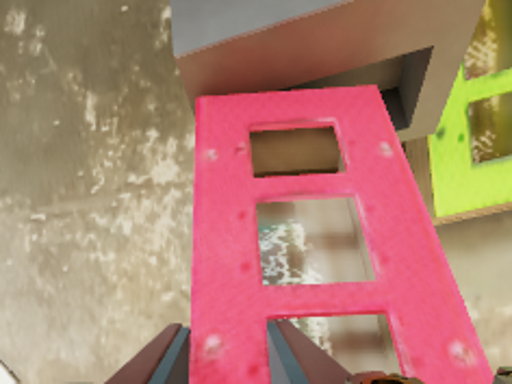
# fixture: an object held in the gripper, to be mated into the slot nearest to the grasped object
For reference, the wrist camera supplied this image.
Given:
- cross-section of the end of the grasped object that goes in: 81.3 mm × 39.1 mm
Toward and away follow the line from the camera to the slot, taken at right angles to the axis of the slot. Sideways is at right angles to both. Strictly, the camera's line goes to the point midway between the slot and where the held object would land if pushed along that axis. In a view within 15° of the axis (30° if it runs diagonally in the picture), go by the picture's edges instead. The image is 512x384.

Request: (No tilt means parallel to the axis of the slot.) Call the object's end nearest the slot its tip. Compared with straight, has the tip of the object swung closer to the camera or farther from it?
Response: farther
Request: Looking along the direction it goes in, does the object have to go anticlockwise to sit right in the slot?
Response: Yes
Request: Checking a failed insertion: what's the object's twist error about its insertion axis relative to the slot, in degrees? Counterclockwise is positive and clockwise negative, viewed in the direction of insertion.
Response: -11°
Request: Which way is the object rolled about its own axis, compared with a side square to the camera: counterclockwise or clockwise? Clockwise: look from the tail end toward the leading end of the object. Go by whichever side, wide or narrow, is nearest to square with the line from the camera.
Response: Clockwise
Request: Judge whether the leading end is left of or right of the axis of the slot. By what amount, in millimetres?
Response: 24.6 mm left
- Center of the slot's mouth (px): [331, 115]
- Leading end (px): [281, 135]
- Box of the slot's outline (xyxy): [241, 45, 434, 166]
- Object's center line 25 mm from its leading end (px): [286, 166]
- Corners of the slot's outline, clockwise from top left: [241, 100], [434, 45], [409, 128], [254, 166]
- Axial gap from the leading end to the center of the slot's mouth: 6.6 mm
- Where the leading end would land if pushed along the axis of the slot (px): [280, 124]
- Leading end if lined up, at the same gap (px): [333, 125]
